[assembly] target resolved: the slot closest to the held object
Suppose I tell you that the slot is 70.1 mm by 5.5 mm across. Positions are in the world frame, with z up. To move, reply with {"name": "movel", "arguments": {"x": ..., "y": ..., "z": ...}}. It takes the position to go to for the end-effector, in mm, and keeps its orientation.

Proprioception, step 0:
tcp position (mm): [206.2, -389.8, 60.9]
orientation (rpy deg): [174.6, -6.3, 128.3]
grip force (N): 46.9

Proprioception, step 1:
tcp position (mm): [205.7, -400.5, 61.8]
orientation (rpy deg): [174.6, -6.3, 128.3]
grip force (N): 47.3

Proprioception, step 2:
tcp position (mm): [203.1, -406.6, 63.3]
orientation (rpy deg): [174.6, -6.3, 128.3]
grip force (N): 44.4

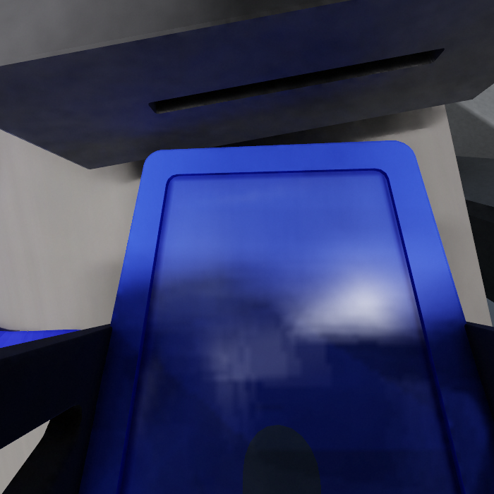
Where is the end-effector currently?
[203.1, -406.6, 63.3]
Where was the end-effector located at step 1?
[205.7, -400.5, 61.8]
